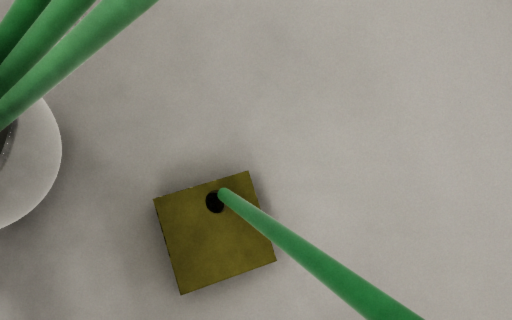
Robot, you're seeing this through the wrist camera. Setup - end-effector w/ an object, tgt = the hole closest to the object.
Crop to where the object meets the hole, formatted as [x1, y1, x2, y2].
[170, 140, 270, 240]
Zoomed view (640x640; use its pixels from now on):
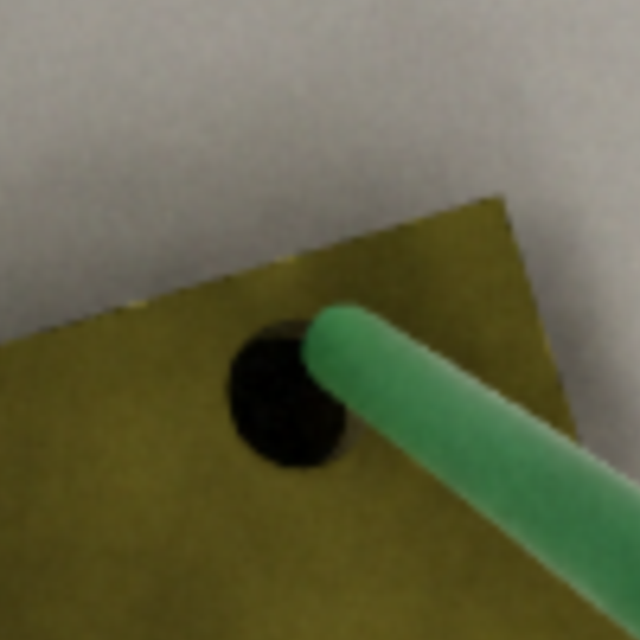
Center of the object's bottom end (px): (345, 349)
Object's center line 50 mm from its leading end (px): (525, 484)
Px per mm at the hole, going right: 11.3
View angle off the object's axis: 18.2 deg
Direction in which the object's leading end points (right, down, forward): [-0.33, -0.11, 0.94]
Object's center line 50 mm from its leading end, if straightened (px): (430, 290)

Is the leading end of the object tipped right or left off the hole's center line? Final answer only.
Left

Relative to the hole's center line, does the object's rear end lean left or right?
Right

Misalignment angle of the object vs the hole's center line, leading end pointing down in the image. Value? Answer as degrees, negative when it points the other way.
-15.2

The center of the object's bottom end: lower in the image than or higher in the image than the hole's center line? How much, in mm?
Higher, 4 mm
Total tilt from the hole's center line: 17.4 deg
